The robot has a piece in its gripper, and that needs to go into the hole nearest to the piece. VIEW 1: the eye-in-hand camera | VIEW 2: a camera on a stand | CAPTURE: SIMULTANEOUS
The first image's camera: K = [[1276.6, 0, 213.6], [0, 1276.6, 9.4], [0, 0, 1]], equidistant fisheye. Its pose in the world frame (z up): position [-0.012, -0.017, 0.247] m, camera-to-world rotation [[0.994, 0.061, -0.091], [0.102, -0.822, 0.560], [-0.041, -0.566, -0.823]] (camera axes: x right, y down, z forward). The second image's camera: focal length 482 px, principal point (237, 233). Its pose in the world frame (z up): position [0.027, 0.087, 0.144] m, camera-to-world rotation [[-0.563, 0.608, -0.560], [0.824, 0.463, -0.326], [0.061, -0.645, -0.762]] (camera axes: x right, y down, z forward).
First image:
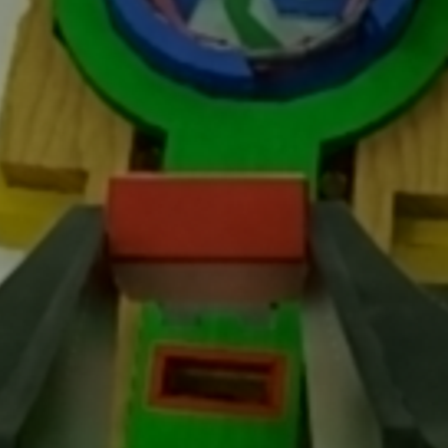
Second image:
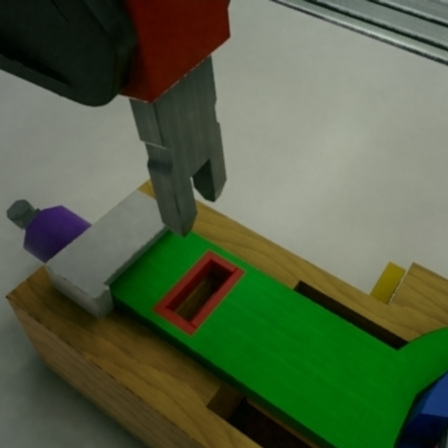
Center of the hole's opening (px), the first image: (217, 380)
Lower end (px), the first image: (220, 316)
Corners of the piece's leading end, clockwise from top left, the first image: (171, 304), (270, 305), (270, 328), (170, 327)
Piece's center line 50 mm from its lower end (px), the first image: (207, 222)
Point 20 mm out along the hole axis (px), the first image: (212, 340)
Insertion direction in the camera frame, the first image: [0.04, 0.57, 0.82]
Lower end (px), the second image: (198, 214)
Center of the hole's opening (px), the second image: (200, 289)
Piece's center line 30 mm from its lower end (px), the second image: (171, 73)
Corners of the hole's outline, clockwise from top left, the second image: (211, 260), (231, 273), (189, 322), (167, 307)
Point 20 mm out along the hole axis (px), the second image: (200, 238)
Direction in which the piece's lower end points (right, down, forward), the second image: [0.08, 0.69, 0.72]
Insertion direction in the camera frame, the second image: [-0.06, 0.64, 0.76]
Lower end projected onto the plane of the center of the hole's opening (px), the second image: (198, 295)
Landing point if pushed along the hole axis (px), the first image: (227, 378)
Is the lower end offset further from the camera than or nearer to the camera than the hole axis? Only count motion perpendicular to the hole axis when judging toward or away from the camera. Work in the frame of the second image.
Nearer
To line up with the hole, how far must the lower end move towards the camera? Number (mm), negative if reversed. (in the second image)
-1.5
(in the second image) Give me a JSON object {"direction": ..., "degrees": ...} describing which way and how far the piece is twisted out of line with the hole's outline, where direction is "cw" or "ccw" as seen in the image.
{"direction": "ccw", "degrees": 5}
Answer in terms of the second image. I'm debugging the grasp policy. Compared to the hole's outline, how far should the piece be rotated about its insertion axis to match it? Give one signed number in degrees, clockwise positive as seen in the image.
5°
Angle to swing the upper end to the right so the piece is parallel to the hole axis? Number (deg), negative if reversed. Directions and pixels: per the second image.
8
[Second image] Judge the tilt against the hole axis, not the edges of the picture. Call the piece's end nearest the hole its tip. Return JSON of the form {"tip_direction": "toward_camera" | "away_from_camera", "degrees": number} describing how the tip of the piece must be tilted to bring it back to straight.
{"tip_direction": "away_from_camera", "degrees": 4}
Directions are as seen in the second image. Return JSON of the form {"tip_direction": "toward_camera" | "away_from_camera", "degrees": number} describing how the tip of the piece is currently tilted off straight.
{"tip_direction": "toward_camera", "degrees": 4}
